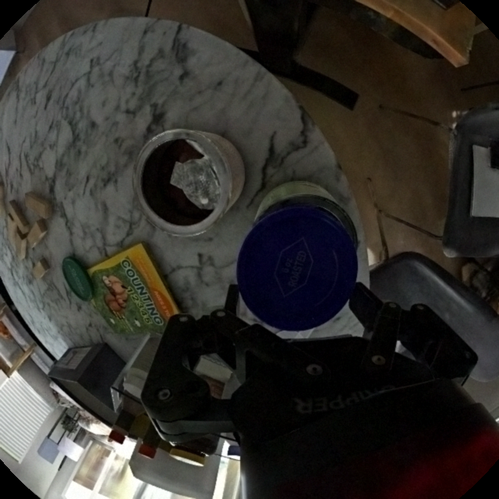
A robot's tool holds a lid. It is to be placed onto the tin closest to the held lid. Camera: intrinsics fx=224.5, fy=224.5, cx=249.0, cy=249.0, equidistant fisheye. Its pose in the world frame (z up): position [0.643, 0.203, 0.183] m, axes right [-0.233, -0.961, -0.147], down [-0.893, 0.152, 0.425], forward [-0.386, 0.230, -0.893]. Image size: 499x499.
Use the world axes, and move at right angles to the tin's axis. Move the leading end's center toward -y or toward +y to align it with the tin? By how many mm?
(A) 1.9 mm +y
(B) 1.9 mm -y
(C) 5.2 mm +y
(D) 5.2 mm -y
D

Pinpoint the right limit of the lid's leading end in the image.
(354, 259)

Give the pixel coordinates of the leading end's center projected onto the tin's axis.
(305, 261)

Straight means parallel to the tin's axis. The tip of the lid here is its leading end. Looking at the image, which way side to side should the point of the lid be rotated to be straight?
Right

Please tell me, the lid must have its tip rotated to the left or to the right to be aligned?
To the right.

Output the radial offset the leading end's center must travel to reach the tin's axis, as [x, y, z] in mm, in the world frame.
[6.3, -5.2, 0.0]

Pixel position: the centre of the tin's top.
(303, 250)

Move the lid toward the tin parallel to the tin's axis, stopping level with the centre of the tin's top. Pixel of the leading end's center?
(298, 258)

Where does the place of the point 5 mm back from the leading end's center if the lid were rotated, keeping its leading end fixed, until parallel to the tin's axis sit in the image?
(299, 274)

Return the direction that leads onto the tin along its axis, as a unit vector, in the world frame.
[0.00, 0.00, -1.00]

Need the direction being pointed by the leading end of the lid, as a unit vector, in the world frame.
[-0.31, 0.26, -0.92]

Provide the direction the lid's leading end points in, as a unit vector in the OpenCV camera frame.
[-0.04, -0.07, 1.00]

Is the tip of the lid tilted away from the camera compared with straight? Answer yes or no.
yes

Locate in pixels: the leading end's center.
(299, 270)

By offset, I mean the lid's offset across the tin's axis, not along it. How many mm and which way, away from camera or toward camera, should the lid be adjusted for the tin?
6.5 mm toward the camera.
